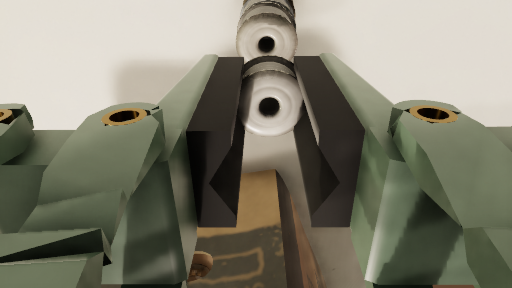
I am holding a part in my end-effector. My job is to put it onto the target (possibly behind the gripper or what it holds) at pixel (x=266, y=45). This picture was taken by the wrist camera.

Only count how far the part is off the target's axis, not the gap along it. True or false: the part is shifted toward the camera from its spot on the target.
False
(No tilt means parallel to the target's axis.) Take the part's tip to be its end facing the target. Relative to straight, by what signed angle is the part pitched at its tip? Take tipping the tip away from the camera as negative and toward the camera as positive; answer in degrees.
-4°
